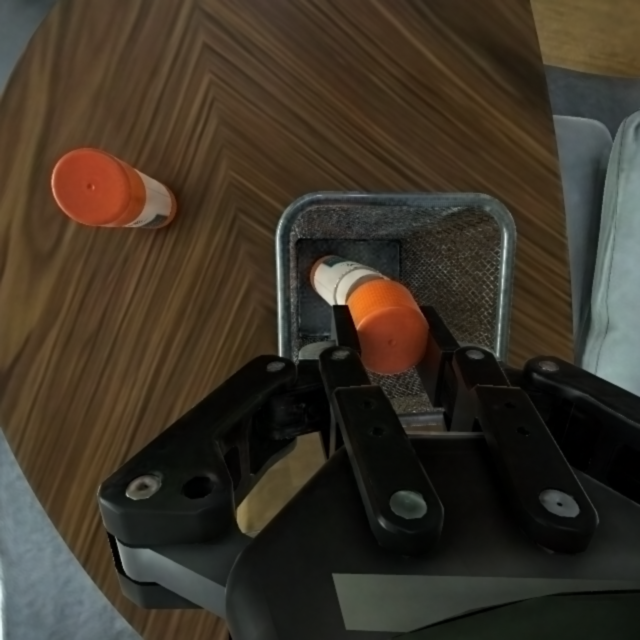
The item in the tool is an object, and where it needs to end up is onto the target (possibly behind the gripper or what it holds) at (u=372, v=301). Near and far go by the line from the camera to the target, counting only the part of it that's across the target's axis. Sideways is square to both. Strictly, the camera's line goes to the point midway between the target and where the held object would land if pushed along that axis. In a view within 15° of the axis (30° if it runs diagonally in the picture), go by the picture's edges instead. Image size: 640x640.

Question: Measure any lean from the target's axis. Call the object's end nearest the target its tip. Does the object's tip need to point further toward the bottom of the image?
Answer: Yes
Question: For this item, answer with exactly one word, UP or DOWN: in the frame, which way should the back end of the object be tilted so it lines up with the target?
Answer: UP
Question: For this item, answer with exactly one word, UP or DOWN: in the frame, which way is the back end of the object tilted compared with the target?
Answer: DOWN
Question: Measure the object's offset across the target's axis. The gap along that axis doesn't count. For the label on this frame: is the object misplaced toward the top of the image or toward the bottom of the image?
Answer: Bottom
